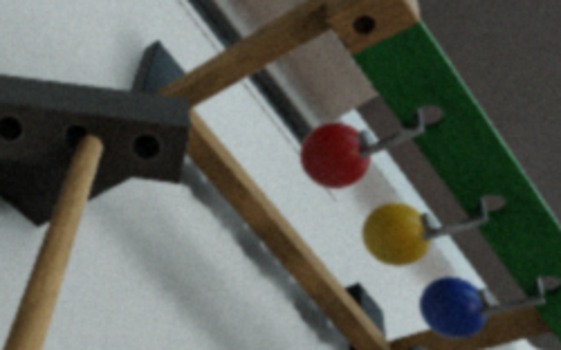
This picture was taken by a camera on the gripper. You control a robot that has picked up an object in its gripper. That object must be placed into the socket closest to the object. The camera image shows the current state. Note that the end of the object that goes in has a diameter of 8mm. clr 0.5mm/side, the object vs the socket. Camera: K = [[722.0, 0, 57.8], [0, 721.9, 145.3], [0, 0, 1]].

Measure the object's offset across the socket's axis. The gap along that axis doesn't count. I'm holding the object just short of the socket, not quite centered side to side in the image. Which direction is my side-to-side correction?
Leftward.
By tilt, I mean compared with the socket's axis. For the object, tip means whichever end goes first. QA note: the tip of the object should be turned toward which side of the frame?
Left
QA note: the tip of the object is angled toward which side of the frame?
Right
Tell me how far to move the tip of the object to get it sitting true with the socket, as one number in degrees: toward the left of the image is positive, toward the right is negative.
2°
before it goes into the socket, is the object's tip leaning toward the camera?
yes
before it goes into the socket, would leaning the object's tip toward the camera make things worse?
yes
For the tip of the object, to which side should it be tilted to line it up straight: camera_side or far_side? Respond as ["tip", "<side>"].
["tip", "far_side"]
